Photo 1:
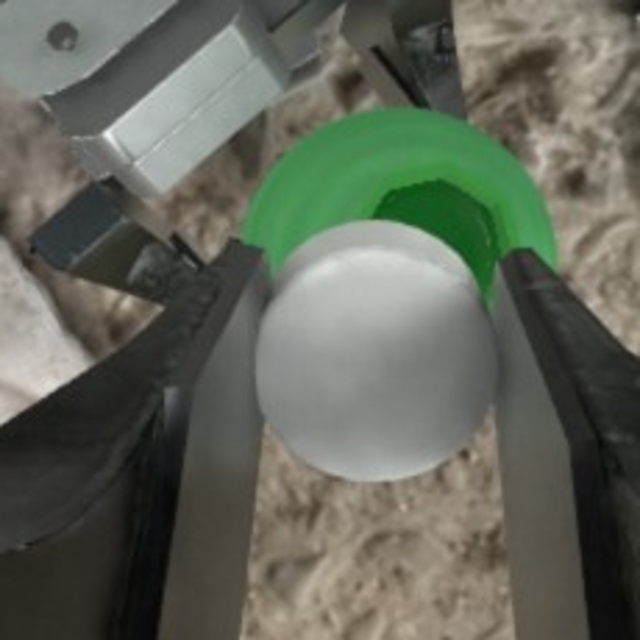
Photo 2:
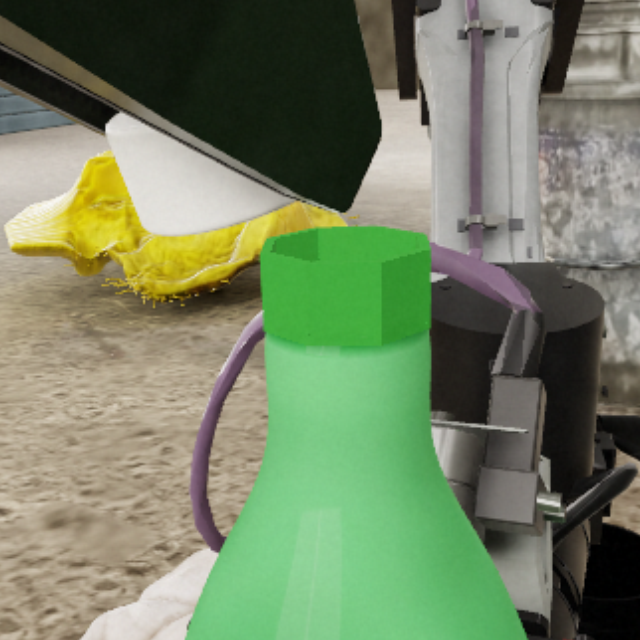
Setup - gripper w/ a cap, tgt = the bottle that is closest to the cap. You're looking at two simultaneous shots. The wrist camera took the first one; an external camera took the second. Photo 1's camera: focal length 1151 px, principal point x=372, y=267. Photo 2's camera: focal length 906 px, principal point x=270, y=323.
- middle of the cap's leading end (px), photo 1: x=373, y=329
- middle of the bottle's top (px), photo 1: x=435, y=248
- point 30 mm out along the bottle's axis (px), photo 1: x=457, y=237
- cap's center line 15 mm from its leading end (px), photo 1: x=375, y=369
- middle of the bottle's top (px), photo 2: x=345, y=242
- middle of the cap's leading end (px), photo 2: x=244, y=191
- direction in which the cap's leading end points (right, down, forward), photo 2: [0.31, 0.86, 0.40]
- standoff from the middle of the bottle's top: 7 mm
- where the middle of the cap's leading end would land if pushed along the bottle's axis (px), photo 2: x=247, y=243
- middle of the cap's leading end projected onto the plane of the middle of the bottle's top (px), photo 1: x=372, y=327

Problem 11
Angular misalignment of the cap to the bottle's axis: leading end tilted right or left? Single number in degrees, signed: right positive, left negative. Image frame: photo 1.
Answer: 1

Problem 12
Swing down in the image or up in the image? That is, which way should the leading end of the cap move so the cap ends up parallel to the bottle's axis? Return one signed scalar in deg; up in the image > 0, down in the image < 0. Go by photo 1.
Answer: -17

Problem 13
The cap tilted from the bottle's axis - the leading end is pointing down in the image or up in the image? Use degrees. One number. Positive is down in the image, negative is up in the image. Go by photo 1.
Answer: -17

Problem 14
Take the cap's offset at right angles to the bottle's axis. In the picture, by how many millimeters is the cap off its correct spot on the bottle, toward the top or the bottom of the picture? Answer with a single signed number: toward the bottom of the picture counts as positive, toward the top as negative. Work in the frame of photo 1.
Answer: +11 mm

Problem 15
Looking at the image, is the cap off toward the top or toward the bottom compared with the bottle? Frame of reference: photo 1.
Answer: It's off toward the bottom of the image.

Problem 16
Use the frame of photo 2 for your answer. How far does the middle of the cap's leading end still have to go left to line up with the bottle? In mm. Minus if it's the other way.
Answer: -14
